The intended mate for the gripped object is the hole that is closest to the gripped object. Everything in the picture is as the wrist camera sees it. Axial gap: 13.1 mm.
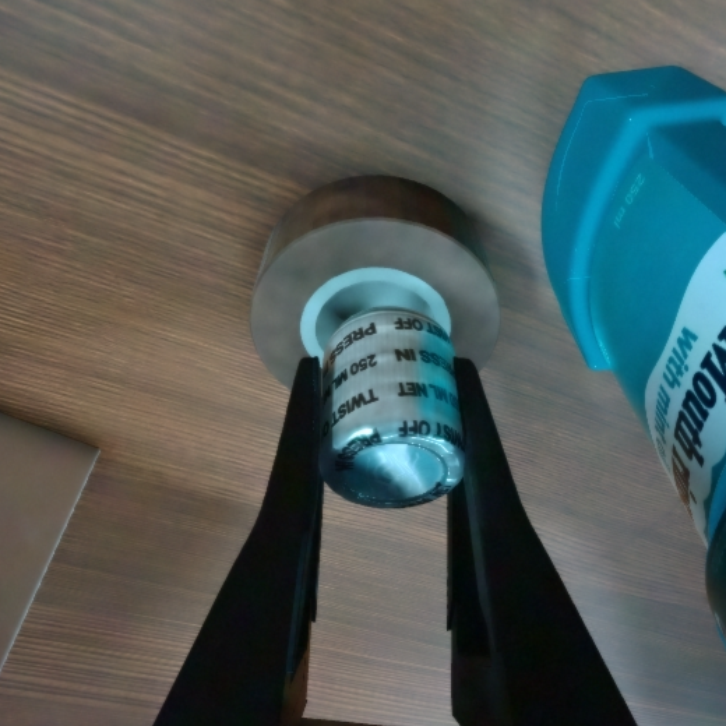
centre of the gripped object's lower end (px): [388, 348]
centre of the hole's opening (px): [375, 330]
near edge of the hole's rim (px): [374, 280]
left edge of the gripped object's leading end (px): [327, 350]
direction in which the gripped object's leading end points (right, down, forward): [-0.02, -0.65, 0.76]
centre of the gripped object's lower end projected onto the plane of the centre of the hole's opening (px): [387, 317]
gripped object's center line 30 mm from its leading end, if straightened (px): [392, 440]
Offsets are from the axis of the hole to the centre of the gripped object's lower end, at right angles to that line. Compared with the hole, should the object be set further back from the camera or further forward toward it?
Further back
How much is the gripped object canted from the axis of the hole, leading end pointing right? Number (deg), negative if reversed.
0
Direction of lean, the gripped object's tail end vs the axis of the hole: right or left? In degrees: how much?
0 degrees
